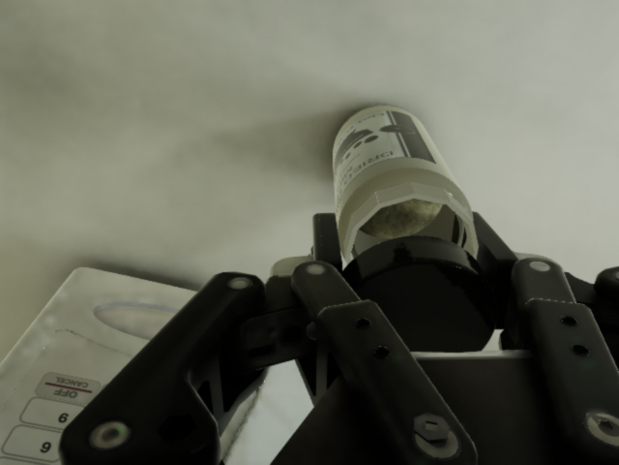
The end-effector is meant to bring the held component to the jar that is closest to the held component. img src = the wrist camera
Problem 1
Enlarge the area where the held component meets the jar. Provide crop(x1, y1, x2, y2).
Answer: crop(210, 135, 540, 465)
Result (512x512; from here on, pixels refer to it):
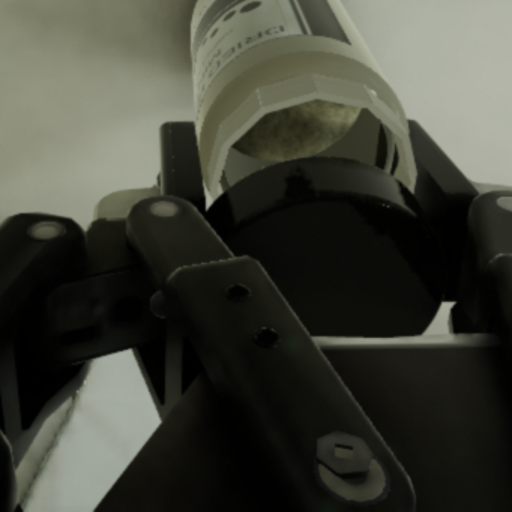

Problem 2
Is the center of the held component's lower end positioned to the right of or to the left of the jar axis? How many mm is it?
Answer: Left, 4.4 mm

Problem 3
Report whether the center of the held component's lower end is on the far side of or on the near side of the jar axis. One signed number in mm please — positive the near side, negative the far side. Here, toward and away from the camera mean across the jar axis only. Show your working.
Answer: Leading end at (307, 255), jar at (313, 186)
Gap along the axis ≈ 6.3 mm
Pushed straight on, it lands at (302, 236)
Its miss has a component of 45.3 px to the far side
Scale that way ≈ 4.38 px/mm
Offset = 45.3 / 4.38 = 10.3 mm
=> -10.3

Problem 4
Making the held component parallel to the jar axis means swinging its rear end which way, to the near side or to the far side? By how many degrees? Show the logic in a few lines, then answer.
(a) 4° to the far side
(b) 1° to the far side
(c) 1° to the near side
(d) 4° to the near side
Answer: If it were straight, the held component would be seen about 37° from end-on
It's seen about 41° from end-on
Its rear end leans 41 - 37 = 4° to the far side, so its leading end points to the near side
=> d

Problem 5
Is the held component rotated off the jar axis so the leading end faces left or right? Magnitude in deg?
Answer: Left, 1°
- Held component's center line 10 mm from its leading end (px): (317, 291)
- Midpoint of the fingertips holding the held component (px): (282, 157)
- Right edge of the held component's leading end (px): (426, 224)
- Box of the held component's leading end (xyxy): [188, 155, 426, 340]
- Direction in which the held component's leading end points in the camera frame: [-0.02, -0.54, 0.84]
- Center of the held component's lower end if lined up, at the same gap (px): (319, 204)
